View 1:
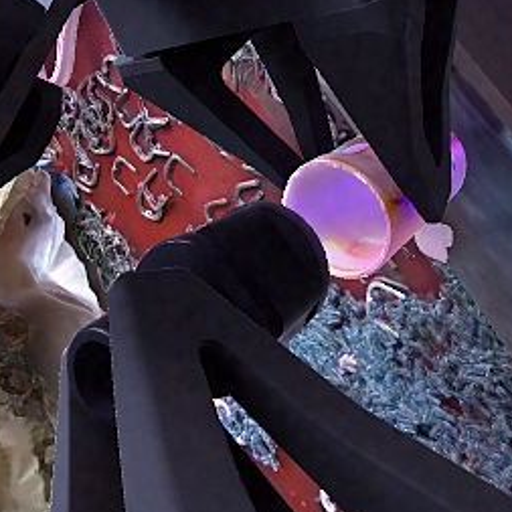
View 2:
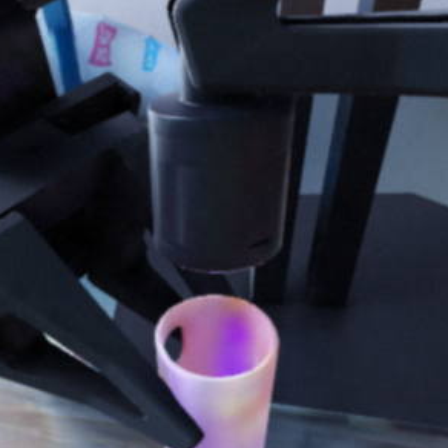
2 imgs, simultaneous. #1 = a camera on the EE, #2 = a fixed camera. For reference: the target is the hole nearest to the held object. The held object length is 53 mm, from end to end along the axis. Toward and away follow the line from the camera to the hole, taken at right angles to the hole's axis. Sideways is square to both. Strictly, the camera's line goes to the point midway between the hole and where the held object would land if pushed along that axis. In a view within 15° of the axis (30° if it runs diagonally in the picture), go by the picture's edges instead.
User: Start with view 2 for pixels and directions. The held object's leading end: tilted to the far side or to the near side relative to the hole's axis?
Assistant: Near side
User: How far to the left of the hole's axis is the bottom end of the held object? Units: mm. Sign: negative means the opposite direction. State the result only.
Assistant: 0
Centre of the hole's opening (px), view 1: (333,219)
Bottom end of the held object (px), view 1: (271,263)
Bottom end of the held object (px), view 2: (216,243)
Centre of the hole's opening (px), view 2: (215,334)
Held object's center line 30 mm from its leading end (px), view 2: (218,104)
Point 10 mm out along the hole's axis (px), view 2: (215,306)
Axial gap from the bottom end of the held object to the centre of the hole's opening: 29 mm
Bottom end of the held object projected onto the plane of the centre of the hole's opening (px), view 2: (214,332)
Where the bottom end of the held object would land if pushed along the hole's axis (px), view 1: (334,217)
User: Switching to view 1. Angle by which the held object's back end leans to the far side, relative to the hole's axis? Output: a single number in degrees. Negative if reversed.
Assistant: -10
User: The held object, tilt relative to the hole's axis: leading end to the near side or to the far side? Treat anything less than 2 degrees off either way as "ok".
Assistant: Far side
